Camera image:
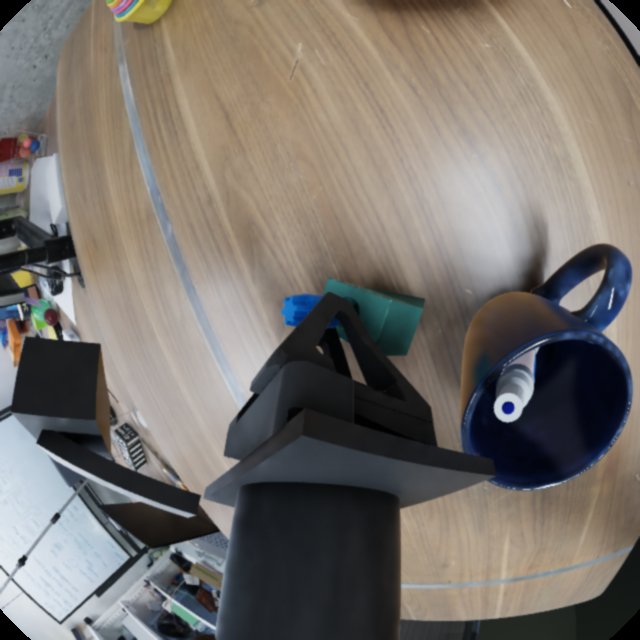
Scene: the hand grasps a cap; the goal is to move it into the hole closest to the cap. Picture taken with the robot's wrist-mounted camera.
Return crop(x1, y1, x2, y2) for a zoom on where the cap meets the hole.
crop(290, 260, 410, 380)
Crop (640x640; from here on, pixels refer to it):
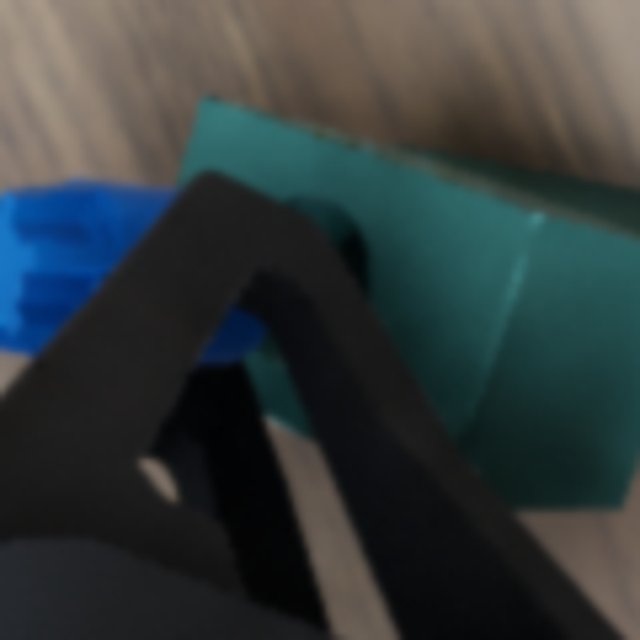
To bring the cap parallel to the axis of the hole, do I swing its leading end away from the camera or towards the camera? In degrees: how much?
away, 5 degrees
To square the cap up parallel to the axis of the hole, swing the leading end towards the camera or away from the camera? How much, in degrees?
away, 5 degrees
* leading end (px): (225, 278)
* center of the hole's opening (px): (300, 282)
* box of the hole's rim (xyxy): [236, 195, 370, 369]
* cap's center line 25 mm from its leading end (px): (24, 269)
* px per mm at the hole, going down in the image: 9.1
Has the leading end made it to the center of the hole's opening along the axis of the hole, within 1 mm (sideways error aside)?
no
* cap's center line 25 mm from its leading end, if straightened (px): (41, 249)
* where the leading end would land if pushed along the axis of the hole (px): (302, 290)
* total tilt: 7 degrees
